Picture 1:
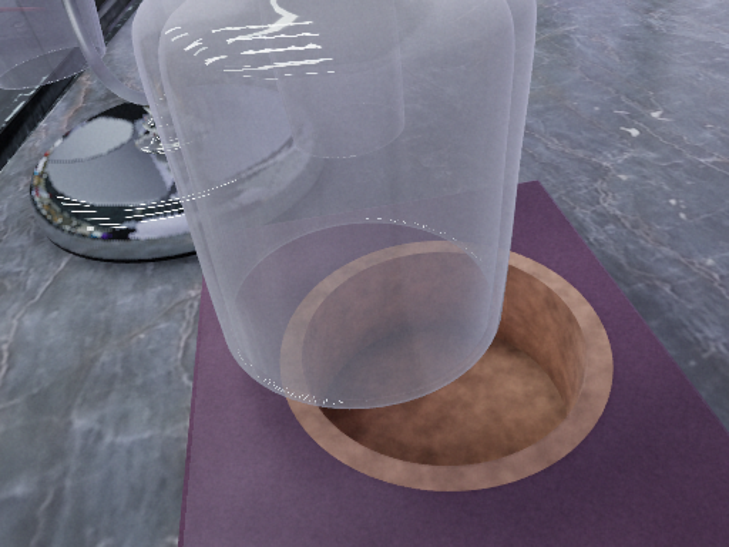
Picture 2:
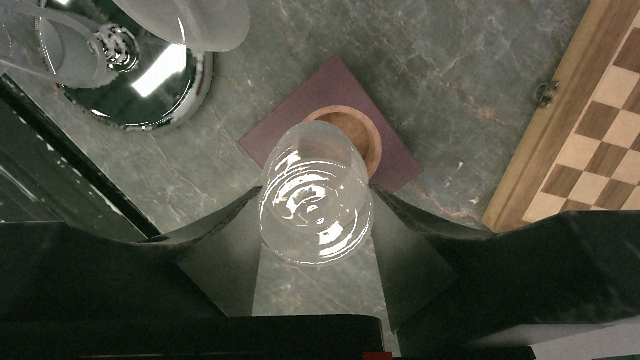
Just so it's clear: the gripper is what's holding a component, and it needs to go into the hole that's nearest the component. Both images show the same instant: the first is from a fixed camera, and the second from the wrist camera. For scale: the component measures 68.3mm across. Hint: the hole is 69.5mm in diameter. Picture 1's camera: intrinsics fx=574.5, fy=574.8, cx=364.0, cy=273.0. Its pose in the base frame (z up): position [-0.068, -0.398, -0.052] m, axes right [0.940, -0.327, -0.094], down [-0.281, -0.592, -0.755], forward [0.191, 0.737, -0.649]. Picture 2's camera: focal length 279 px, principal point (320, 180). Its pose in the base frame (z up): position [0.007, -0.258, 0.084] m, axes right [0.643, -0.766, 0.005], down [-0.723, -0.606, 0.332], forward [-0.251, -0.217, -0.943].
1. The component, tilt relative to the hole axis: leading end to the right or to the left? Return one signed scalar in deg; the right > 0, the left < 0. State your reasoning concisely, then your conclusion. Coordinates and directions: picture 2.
Leading end at (314, 160)
50 mm back along its center line: (315, 177)
If it were straight, that would be at (314, 179)
The difference has a component of 1.2 px to the right
At about 1.45 px/mm, that's 1.2 / 1.45 = 0.8 mm
Its tail end leans asin(0.8 / 50) = 1° that way, so its leading end points to the left
=> -1
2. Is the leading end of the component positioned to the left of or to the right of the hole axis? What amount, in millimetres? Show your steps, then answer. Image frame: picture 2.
Leading end at (314, 160), hole at (336, 151)
Gap along the axis ≈ 10.7 mm
Pushed straight in, it lands at (315, 156)
Its miss has a component of 21.3 px to the left
Scale that way ≈ 1.12 px/mm
Offset = 21.3 / 1.12 = 19.0 mm
=> 19.0 mm left
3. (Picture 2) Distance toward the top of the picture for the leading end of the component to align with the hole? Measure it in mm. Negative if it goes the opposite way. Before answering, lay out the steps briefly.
Leading end at (314, 160), hole at (336, 151)
Gap along the axis ≈ 10.7 mm
Pushed straight in, it lands at (315, 156)
Its miss has a component of 5.0 px toward the bottom of the picture
Scale that way ≈ 1.09 px/mm
Offset = 5.0 / 1.09 = 4.6 mm
=> 4.6
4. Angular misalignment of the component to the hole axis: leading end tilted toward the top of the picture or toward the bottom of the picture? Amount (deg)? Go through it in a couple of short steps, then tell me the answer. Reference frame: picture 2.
Leading end at (314, 160)
50 mm back along its center line: (315, 177)
If it were straight, that would be at (314, 179)
The difference has a component of 1.8 px toward the top of the picture
At about 1.37 px/mm, that's 1.8 / 1.37 = 1.3 mm
Its tail end leans asin(1.3 / 50) = 1° that way, so its leading end points toward the bottom of the picture
=> 1° down
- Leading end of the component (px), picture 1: (361, 297)
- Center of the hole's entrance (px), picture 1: (439, 339)
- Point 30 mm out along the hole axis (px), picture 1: (438, 244)
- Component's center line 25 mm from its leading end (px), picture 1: (353, 213)
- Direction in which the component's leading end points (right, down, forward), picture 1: [0.07, 0.77, 0.64]
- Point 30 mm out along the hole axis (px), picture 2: (338, 160)
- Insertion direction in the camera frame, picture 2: [0.00, -0.33, 0.94]
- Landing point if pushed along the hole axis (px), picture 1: (365, 327)
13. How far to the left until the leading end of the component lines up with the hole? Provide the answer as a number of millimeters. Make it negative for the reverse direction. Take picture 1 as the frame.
-18.7
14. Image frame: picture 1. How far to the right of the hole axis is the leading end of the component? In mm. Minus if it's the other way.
-18.7
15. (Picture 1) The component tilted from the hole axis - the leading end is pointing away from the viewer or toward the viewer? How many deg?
1° toward
